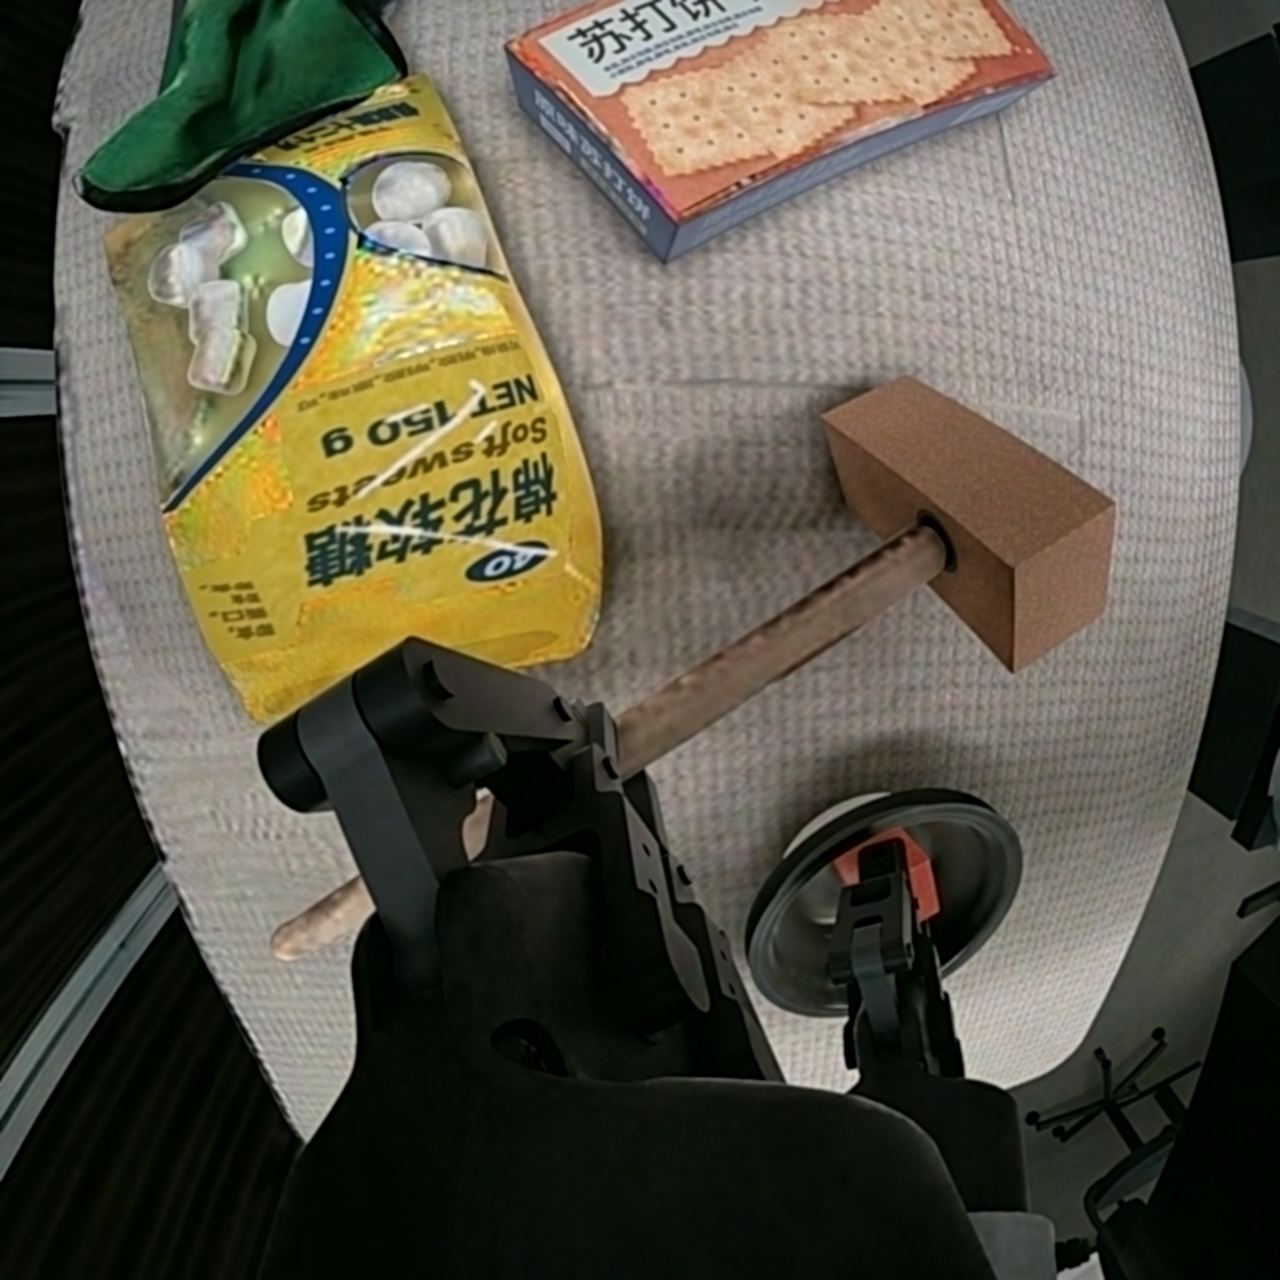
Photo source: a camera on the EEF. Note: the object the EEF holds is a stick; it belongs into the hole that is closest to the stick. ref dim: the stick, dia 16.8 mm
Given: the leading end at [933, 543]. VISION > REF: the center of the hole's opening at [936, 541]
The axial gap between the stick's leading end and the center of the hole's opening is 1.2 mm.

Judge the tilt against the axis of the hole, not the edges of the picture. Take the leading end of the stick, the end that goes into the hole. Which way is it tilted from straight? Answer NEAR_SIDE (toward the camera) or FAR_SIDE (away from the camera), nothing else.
FAR_SIDE
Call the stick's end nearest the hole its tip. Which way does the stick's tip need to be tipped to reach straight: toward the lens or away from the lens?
Toward the lens, by 9.2°.
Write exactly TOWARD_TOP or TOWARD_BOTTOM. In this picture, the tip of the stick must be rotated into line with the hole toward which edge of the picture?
TOWARD_BOTTOM
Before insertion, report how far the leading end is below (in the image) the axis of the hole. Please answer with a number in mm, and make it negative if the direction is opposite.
0
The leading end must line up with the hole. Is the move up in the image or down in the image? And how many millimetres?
0 mm
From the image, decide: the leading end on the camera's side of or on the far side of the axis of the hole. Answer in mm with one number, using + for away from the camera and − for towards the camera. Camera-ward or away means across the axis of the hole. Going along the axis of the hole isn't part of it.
0
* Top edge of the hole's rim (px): [922, 515]
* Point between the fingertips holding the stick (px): [595, 770]
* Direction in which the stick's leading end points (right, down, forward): [0.85, -0.53, 0.08]
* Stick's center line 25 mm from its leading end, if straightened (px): [866, 580]
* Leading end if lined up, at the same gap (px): [933, 542]
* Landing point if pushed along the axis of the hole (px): [936, 541]
